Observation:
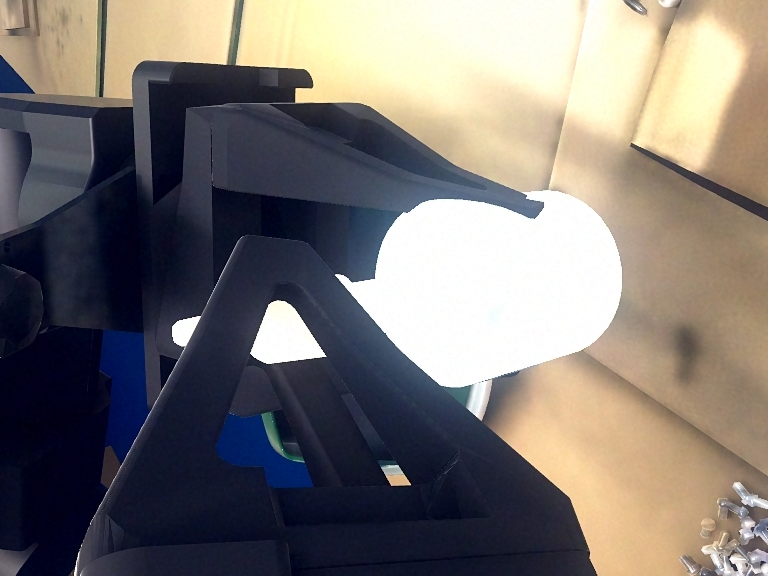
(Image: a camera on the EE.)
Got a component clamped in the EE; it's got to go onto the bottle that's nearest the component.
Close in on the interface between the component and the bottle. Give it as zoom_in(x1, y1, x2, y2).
zoom_in(150, 100, 510, 460)
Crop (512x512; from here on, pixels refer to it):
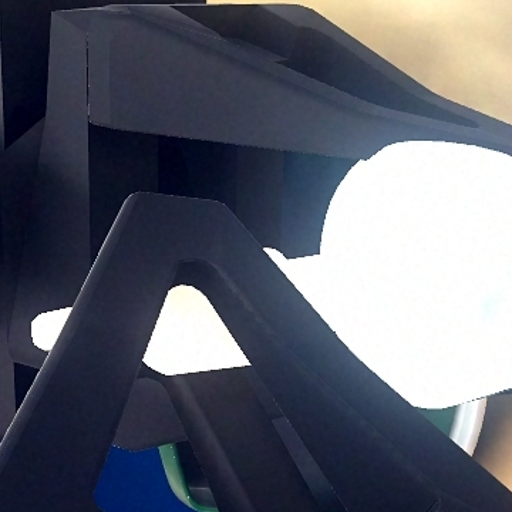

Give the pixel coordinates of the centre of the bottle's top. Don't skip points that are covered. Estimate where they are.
[283, 301]

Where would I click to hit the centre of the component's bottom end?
[273, 304]

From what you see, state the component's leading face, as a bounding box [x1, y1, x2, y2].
[246, 248, 302, 361]

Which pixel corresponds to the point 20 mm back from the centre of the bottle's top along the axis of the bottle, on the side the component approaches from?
[168, 323]

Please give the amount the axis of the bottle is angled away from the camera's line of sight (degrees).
56 deg

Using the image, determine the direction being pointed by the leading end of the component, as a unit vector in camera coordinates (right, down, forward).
[0.84, -0.09, 0.53]

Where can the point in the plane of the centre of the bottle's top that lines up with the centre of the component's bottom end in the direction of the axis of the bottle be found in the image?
[292, 301]

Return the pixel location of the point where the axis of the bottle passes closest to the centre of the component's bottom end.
[264, 305]

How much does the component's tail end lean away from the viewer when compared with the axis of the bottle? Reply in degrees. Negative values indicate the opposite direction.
+4

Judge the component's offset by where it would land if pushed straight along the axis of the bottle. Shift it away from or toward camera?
Away

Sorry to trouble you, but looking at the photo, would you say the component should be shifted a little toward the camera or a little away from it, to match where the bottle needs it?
away

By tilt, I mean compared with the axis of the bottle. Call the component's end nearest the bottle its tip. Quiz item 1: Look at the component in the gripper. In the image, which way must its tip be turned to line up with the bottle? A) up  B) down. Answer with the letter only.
A

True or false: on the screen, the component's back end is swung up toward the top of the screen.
True
